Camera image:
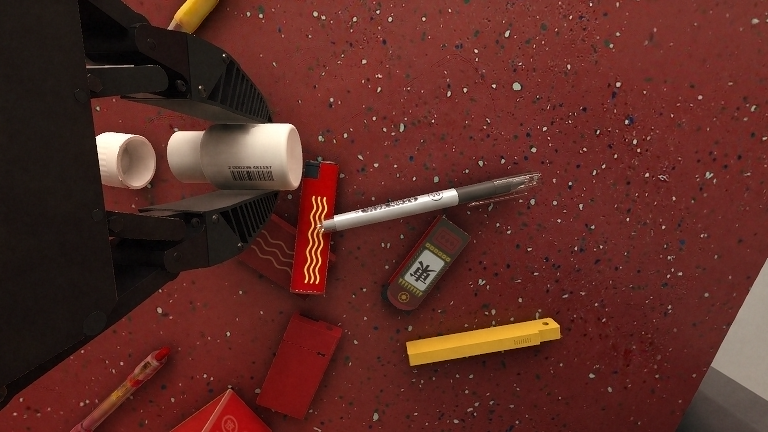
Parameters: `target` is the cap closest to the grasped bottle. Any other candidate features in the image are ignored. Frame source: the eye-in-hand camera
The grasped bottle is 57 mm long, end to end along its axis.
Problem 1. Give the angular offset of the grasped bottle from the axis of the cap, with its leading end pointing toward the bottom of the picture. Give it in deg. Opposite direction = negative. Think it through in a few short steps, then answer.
Leading end at [184, 157]
50 mm back along its center line: [281, 157]
If it were straight, that would be at [281, 169]
The difference has a component of 12.1 px toward the top of the picture
At about 1.93 px/mm, that's 12.1 / 1.93 = 6.3 mm
Its rear end leans asin(6.3 / 50) = 7° that way, so its leading end points toward the bottom of the picture
=> 7
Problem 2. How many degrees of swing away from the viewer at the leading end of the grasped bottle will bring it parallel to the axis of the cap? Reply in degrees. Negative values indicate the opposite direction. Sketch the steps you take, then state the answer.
If it were straight, the grasped bottle would be seen about 60° from end-on
It's seen about 59° from end-on
Its rear end leans 60 - 59 = 1° toward the viewer, so its leading end points away from the viewer
=> -1
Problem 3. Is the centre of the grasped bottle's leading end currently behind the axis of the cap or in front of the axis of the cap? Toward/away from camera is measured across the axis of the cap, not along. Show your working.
Leading end at [184, 157], cap at [137, 162]
Gap along the axis ≈ 34.7 mm
Pushed straight in, it lands at [115, 148]
Its miss has a component of 23.5 px toward the viewer
Scale that way ≈ 1.46 px/mm
Offset = 23.5 / 1.46 = 16.1 mm
=> In front
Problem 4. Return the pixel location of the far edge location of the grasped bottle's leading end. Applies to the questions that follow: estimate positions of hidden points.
[198, 159]
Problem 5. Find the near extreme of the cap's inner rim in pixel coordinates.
[118, 160]
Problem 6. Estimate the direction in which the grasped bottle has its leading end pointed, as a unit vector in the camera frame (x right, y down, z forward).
[-1.00, 0.00, -0.01]
